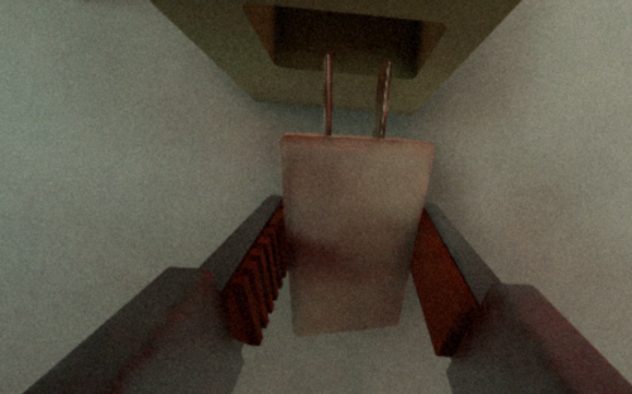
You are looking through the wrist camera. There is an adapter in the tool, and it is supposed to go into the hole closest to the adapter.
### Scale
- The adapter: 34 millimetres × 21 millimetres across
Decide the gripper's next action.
Swing the adapter's back end 12 degrees to the near side, pivoting on its leading end. Twist it 11 degrees counterclockwise, as seen from its back end. Move the adapter 2.7 mm left. Then push it straight in.

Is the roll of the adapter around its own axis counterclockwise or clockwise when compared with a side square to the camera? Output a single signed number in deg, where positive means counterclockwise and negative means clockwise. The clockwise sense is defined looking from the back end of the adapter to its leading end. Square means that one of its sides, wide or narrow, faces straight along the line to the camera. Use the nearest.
-12

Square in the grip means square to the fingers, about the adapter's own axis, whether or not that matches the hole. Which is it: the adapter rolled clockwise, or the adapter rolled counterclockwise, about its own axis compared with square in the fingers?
clockwise

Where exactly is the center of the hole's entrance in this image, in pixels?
(345, 49)

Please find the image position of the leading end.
(357, 58)

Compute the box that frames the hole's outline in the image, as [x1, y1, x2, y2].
[237, 1, 450, 80]

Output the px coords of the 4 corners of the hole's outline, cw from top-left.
(237, 1), (450, 23), (413, 80), (275, 67)

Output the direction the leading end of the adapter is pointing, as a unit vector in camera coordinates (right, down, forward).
[0.06, -0.88, -0.47]

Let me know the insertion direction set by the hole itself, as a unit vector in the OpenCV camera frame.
[0.08, -0.96, -0.26]

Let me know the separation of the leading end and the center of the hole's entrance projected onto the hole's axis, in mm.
1.3 mm

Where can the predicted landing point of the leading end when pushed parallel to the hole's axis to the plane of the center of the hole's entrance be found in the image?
(358, 50)

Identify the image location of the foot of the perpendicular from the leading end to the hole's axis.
(345, 57)
